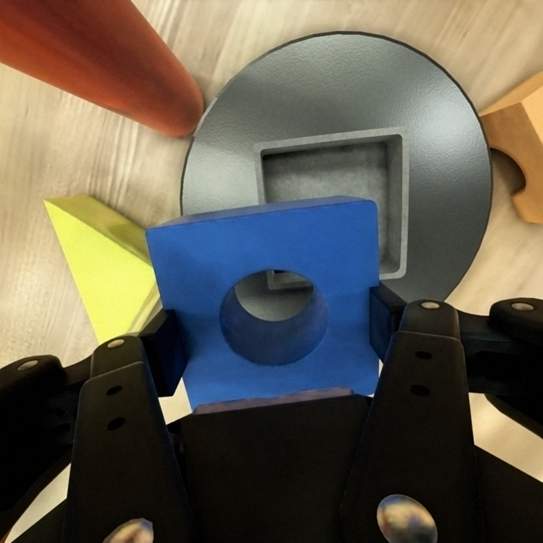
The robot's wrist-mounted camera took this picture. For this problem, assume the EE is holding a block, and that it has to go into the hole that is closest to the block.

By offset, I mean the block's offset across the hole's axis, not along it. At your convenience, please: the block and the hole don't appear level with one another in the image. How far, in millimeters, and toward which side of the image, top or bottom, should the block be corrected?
Toward the top, 31.0 mm
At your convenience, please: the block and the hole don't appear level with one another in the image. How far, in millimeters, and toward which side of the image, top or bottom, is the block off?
Toward the bottom, 31.0 mm
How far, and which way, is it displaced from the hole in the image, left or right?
33.7 mm left
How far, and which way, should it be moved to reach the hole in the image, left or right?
33.7 mm right
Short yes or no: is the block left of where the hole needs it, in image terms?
Yes
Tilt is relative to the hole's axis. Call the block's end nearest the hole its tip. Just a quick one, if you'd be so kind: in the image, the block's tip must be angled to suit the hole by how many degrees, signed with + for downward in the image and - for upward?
+2°
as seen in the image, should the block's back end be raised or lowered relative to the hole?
it should be raised.
